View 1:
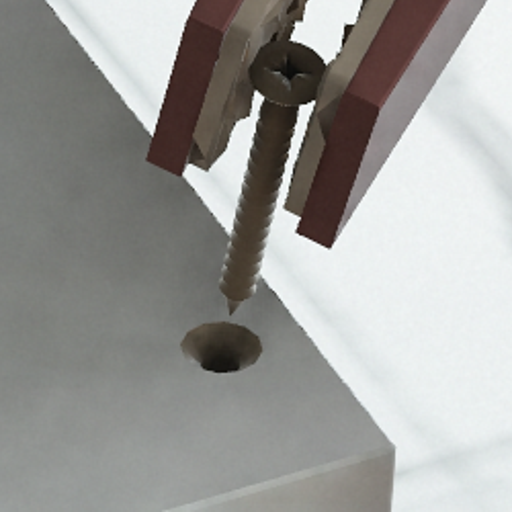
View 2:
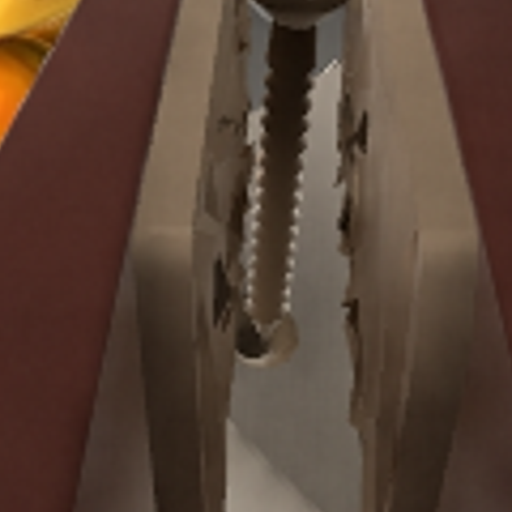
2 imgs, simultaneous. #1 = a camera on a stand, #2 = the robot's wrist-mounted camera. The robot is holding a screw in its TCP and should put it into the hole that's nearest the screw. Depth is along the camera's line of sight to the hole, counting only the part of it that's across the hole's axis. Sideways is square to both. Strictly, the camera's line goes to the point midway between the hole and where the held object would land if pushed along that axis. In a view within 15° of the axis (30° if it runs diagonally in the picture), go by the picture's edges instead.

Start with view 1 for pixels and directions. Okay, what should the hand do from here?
Swing the screw's top 7 deg to the left and 14 deg away from the viewer, pivoting on its leading end. Move the screw 0.7 mm to the left and 2.3 mm toward the viewer. Then slide it straight in.
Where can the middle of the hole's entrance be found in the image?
[221, 347]
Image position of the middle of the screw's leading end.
[230, 316]
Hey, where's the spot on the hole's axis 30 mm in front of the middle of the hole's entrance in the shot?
[233, 89]
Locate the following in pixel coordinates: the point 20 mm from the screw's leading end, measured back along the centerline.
[261, 185]
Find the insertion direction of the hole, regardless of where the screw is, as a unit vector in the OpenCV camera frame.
[-0.05, 0.82, 0.57]
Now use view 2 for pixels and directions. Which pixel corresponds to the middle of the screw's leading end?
[263, 343]
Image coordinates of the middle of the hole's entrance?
[257, 331]
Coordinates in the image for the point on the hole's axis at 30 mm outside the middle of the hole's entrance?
[365, 122]
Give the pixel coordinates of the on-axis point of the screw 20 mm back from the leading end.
[280, 171]
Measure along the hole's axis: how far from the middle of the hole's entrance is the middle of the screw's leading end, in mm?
2.0 mm
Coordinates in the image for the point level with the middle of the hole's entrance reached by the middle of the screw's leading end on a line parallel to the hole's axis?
[257, 353]
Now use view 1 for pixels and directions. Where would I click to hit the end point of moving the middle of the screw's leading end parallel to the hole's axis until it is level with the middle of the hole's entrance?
[229, 332]
